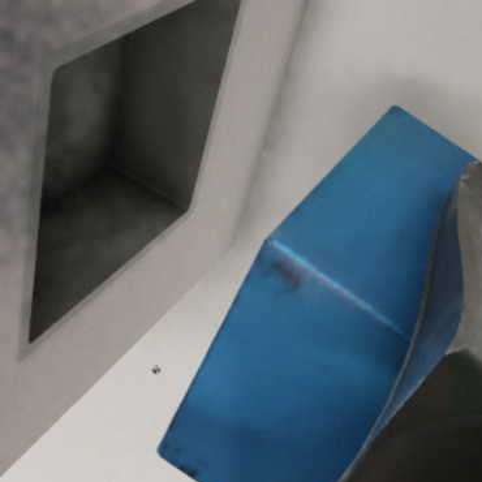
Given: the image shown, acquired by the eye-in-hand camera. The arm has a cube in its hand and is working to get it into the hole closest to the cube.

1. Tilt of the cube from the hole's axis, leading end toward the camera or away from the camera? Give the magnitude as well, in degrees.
Toward, 5 degrees
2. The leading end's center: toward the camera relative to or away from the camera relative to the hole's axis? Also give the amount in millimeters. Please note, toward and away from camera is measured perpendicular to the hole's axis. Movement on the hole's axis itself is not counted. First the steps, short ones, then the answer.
Leading end at (275, 274), hole at (139, 158)
Gap along the axis ≈ 29.7 mm
Pushed straight in, it lands at (122, 189)
Its miss has a component of 0.2 px away from the camera
Scale that way ≈ 2.43 px/mm
Offset = 0.2 / 2.43 = 0.1 mm
=> Away, 0.1 mm
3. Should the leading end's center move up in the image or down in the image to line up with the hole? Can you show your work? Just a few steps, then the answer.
Leading end at (275, 274), hole at (139, 158)
Gap along the axis ≈ 29.7 mm
Pushed straight in, it lands at (122, 189)
Its miss has a component of 34.9 px down in the image
Scale that way ≈ 6.0 px/mm
Offset = 34.9 / 6.0 = 5.8 mm
=> Up
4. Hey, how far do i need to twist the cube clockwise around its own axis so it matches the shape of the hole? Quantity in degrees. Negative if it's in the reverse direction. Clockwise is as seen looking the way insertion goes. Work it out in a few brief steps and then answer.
Across its leading end, its midline runs from (226, 365) to (339, 158)
Matched to the hole, that would run from (227, 363) to (338, 160)
So it's rolled about 1° clockwise
=> -1
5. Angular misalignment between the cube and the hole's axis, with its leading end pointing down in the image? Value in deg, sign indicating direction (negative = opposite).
-5
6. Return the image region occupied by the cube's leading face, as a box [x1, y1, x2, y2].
[152, 100, 394, 454]
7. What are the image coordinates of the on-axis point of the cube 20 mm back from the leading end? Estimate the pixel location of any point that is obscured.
(376, 343)
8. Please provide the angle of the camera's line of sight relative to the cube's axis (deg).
84 degrees
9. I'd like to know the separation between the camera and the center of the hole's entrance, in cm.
14.1 cm
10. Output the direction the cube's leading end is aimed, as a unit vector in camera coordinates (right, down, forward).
[-0.83, -0.56, 0.00]
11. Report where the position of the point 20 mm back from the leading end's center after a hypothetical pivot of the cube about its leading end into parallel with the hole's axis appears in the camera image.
(382, 334)
